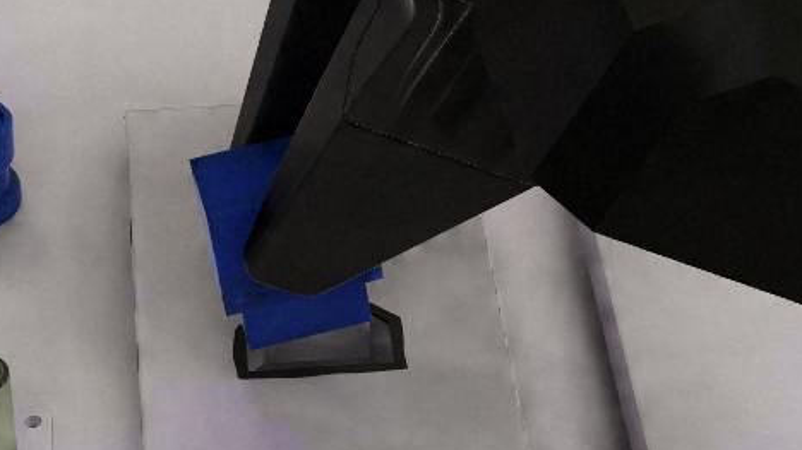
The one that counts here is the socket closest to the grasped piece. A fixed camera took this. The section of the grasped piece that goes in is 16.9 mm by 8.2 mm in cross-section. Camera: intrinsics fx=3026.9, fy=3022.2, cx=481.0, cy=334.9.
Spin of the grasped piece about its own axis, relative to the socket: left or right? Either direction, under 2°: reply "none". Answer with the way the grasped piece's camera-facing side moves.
Right

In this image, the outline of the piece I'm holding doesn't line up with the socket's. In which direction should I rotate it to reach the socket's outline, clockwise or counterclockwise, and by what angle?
Clockwise, 8°.

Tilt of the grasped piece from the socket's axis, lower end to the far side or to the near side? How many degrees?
1° to the far side

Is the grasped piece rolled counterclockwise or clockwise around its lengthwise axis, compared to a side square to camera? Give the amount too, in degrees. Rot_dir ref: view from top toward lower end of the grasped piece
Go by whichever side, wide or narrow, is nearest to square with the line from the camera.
5° counterclockwise

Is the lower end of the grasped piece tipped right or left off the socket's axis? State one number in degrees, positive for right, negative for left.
7

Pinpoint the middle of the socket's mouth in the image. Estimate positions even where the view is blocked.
(318, 340)

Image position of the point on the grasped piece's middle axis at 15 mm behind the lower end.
(289, 233)

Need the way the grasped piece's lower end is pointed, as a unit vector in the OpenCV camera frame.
[0.10, 0.73, 0.67]

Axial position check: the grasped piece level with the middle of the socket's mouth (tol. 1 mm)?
No

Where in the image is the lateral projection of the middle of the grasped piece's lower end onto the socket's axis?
(317, 317)

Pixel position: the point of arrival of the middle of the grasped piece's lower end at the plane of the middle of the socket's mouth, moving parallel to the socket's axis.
(305, 340)

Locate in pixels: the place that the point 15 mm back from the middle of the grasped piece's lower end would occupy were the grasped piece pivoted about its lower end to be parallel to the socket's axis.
(302, 231)
